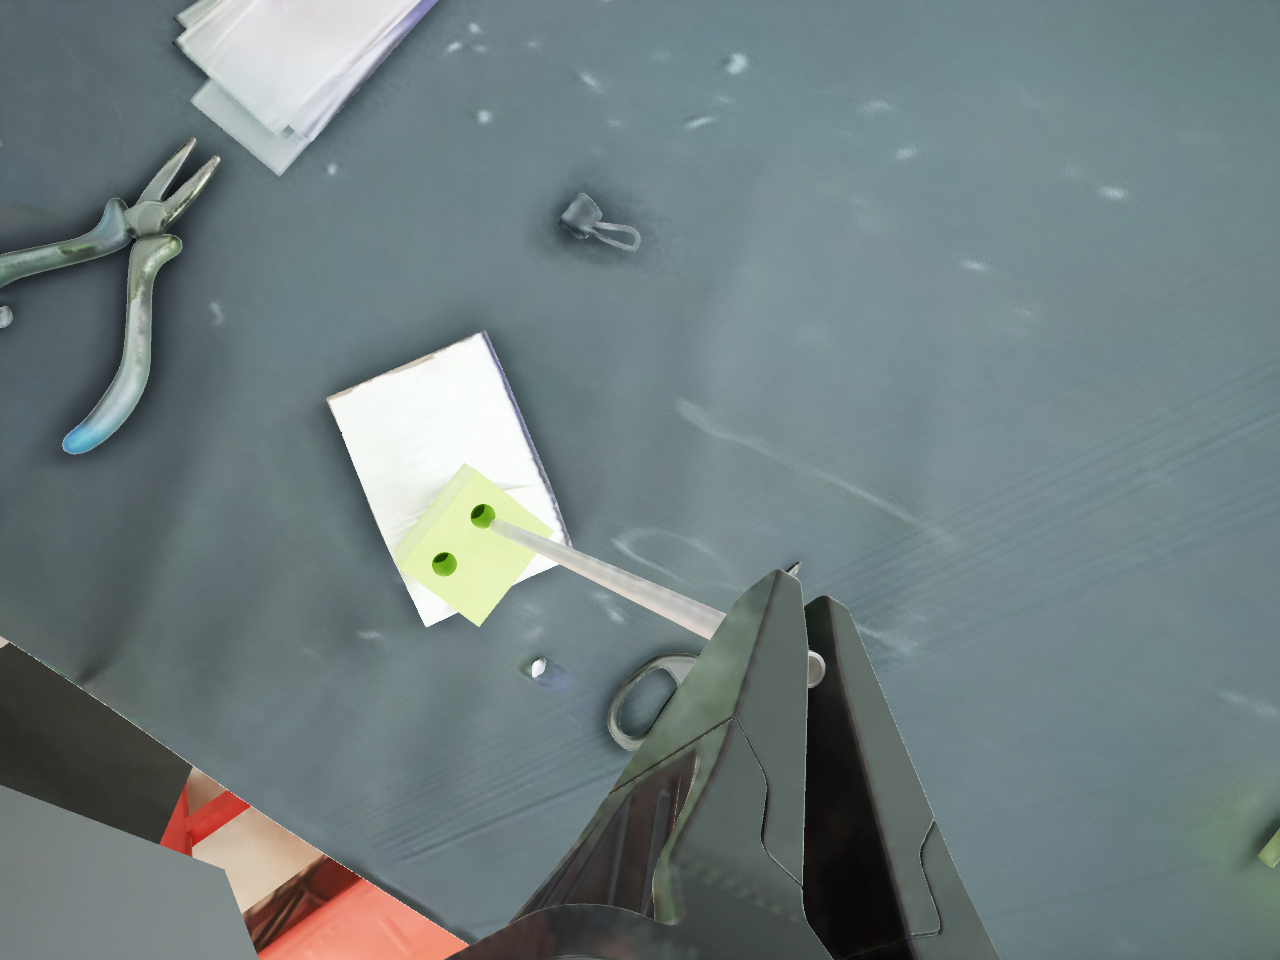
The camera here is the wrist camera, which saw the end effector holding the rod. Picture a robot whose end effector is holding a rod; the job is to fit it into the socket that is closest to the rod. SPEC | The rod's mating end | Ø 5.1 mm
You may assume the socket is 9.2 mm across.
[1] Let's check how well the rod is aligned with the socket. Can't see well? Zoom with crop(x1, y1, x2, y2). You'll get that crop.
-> crop(440, 470, 540, 570)
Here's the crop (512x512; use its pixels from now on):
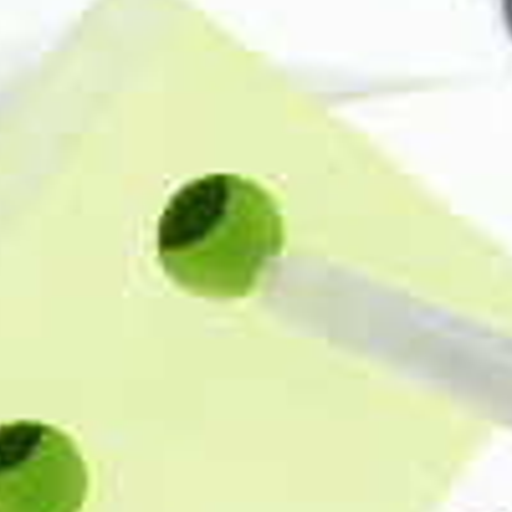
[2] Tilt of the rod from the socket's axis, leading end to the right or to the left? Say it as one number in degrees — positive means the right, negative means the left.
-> -3
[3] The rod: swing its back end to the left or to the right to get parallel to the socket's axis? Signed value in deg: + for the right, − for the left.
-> -3
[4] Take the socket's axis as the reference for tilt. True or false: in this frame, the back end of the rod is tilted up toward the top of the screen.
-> True
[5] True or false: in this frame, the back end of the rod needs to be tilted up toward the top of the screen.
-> False
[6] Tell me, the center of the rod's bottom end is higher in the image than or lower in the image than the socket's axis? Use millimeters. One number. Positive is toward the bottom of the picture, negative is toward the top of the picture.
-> +2.2
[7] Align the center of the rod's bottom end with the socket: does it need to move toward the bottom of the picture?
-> no
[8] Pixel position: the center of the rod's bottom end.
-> (288, 285)
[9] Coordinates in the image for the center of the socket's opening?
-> (220, 237)
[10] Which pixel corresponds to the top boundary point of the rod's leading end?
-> (287, 249)
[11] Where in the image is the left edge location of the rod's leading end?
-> (252, 286)
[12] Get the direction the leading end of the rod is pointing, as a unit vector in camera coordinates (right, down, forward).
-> [-0.32, -0.04, 0.95]
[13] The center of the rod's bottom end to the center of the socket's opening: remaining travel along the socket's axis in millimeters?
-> Hard to tell when looking along the axis: probably 0 to 20 mm. A side view would settle it.
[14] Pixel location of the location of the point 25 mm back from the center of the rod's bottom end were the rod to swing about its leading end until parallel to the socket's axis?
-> (341, 332)
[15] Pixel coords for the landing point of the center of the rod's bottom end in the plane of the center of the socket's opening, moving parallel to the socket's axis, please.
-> (266, 265)
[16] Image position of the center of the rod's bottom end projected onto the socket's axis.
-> (240, 255)
